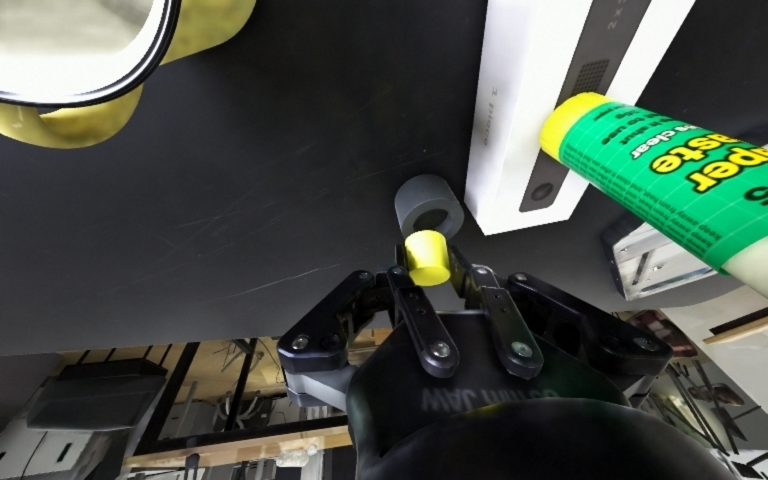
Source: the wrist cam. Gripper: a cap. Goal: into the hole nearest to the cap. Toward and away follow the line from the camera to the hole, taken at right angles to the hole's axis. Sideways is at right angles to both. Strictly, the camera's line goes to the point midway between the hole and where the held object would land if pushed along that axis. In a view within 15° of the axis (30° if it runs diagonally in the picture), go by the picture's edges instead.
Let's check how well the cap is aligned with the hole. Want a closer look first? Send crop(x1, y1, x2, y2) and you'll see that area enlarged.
crop(370, 190, 480, 300)
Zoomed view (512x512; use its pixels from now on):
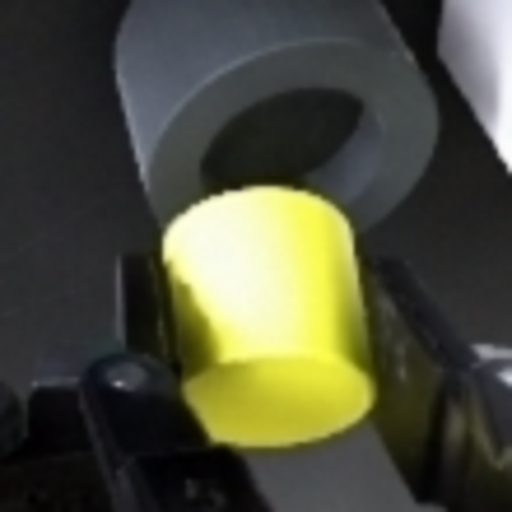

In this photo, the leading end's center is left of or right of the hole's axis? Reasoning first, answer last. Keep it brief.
Leading end at x=255, y=245, hole at x=292, y=163
Gap along the axis ≈ 10.6 mm
Pushed straight in, it lands at x=240, y=201
Its miss has a component of 61.7 px left
Scale that way ≈ 6.04 px/mm
Offset = 61.7 / 6.04 = 10.2 mm
Answer: left

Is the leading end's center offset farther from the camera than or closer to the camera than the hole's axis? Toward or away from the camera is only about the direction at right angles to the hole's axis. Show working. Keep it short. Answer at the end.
Leading end at x=255, y=245, hole at x=292, y=163
Gap along the axis ≈ 10.6 mm
Pushed straight in, it lands at x=240, y=201
Its miss has a component of 17.4 px farther from the camera
Scale that way ≈ 4.11 px/mm
Offset = 17.4 / 4.11 = 4.2 mm
Answer: farther

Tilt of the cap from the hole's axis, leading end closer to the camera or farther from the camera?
closer

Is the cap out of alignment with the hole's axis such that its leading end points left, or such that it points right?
right

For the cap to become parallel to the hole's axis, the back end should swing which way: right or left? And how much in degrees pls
10° right

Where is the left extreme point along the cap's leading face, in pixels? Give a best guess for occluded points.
x=167, y=263

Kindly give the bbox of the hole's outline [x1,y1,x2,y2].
[198, 87, 385, 230]

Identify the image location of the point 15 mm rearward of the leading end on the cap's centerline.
x=264, y=323

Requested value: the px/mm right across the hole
6.2

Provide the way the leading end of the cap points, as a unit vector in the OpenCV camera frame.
[0.02, -0.80, 0.60]

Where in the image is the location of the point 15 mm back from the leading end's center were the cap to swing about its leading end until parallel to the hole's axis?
x=279, y=315
